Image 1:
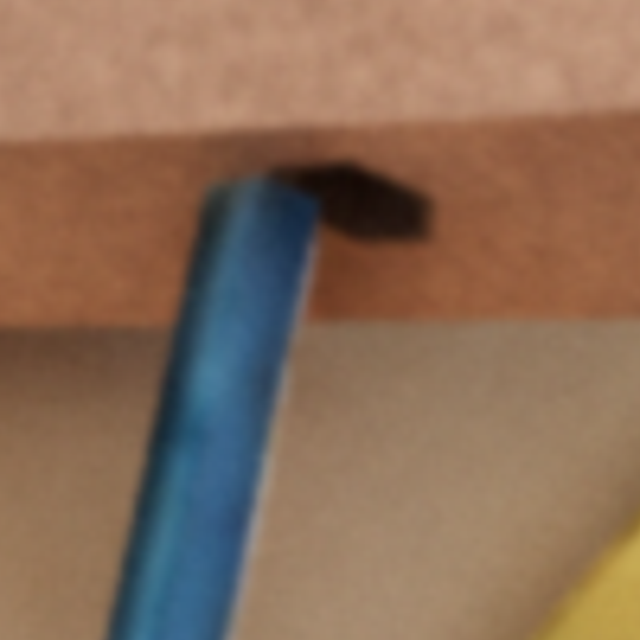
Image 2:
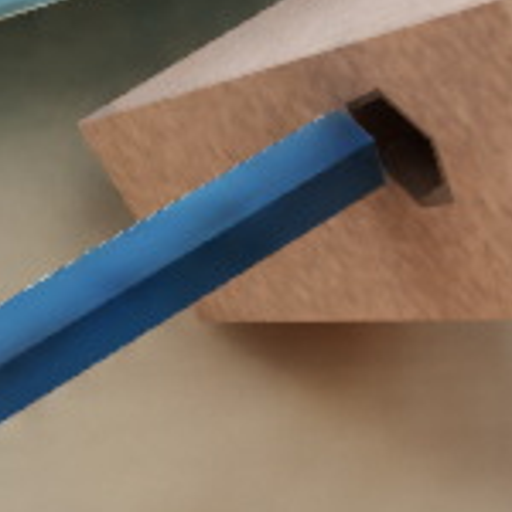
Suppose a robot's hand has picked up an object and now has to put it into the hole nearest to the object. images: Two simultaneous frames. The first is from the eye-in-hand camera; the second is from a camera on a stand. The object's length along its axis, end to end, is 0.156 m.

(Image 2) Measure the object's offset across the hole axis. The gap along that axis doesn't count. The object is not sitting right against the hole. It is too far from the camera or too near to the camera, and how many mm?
Too far from the camera, by 5.1 mm.
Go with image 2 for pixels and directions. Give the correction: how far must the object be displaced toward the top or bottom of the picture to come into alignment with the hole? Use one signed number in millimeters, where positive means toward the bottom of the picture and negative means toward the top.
+2.0 mm
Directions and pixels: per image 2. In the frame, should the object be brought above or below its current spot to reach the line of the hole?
Below
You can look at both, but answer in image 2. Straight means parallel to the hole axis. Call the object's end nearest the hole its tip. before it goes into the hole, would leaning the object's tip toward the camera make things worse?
no
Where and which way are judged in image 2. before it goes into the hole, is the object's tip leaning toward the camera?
no
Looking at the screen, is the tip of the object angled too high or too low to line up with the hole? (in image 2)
Too low
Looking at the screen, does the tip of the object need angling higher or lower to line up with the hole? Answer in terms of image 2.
Higher
